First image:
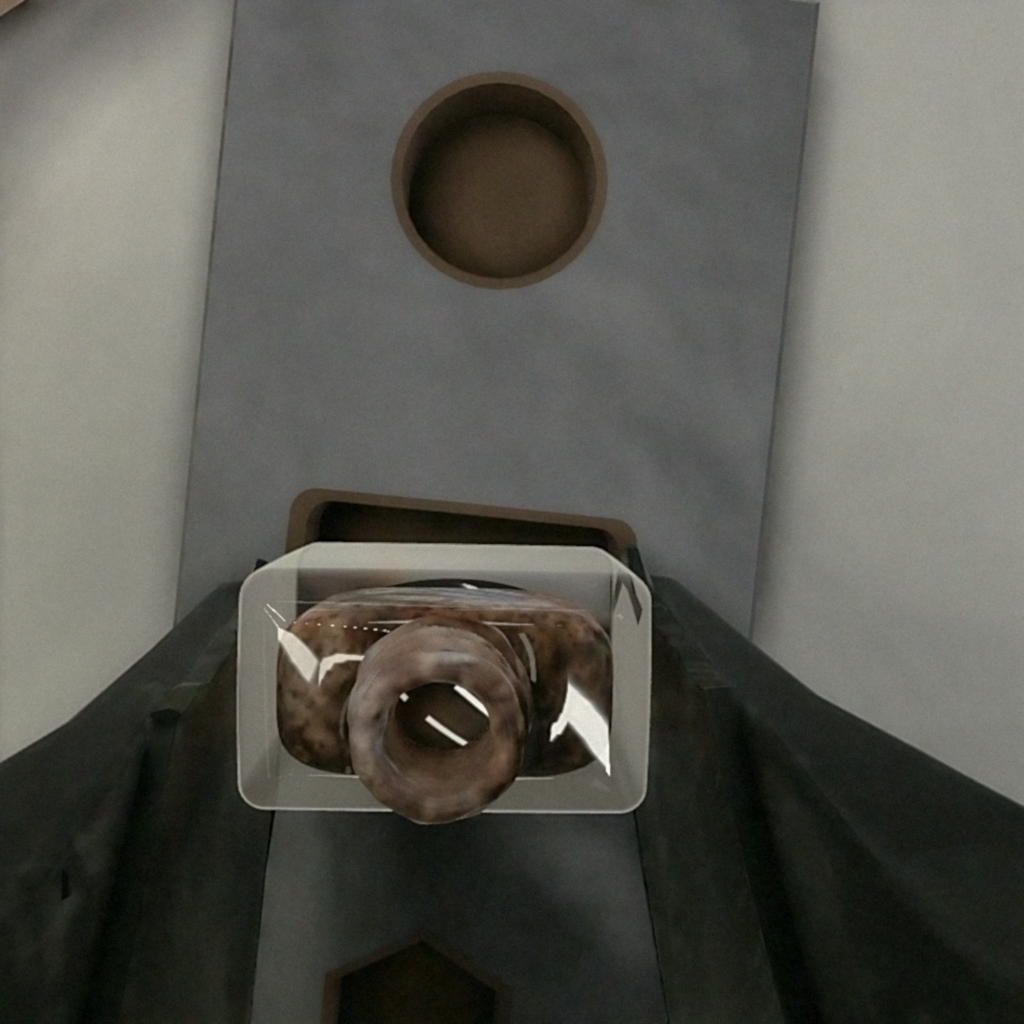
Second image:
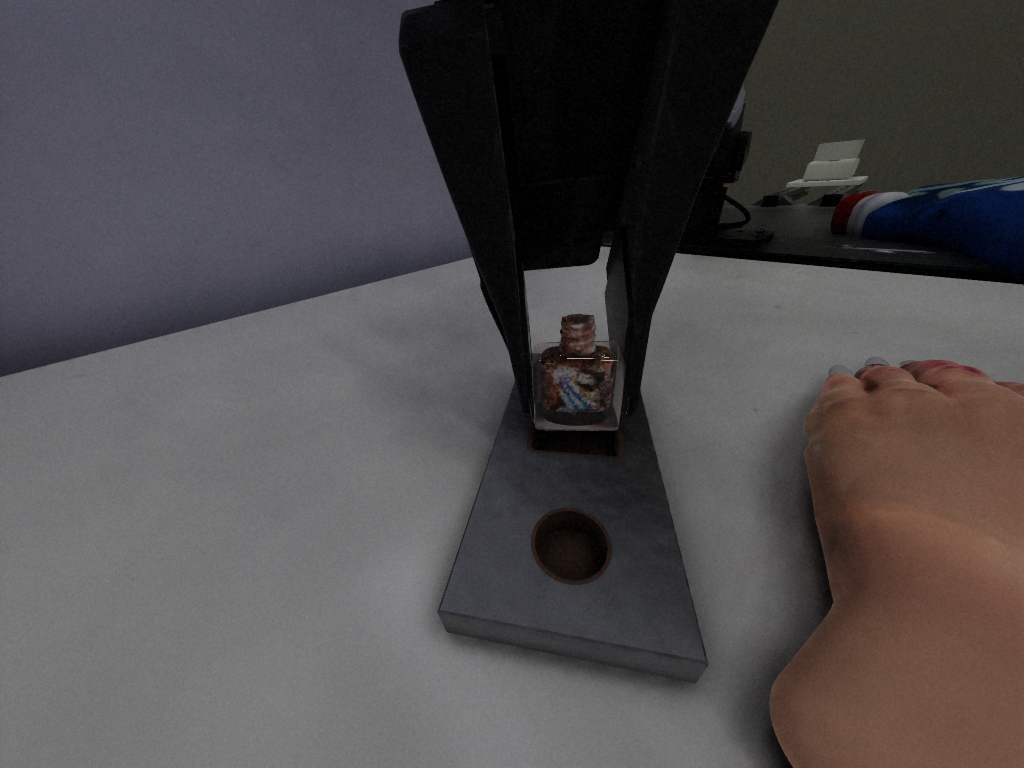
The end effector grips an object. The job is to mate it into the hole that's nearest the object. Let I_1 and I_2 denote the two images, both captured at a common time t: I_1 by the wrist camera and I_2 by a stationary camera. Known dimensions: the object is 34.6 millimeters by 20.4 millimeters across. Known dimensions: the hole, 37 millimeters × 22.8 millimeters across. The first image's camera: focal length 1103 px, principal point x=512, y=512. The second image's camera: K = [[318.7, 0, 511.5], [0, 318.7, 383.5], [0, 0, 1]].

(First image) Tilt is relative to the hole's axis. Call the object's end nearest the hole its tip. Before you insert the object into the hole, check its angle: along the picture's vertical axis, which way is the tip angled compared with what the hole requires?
Up
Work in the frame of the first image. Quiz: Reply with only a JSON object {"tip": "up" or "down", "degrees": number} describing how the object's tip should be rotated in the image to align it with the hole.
{"tip": "down", "degrees": 2}
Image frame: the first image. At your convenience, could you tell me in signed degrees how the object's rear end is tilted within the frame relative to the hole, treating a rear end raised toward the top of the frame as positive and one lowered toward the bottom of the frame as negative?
-2°
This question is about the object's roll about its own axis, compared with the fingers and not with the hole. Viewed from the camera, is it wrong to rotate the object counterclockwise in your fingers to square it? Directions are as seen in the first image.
No
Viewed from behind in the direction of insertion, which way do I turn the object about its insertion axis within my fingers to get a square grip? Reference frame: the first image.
Anticlockwise
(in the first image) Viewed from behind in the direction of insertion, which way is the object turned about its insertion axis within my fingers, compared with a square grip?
Clockwise
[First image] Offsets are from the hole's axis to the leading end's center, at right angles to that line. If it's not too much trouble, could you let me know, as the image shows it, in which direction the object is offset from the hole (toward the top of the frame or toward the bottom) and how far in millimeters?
Toward the bottom of the frame, 1.8 mm
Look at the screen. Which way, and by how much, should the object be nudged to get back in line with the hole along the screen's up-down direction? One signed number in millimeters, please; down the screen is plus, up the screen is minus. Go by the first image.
-1.8 mm
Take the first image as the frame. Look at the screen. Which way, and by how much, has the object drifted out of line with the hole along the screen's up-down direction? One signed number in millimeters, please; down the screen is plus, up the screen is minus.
+1.8 mm
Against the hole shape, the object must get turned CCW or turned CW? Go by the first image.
CW
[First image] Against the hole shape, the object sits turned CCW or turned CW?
CCW
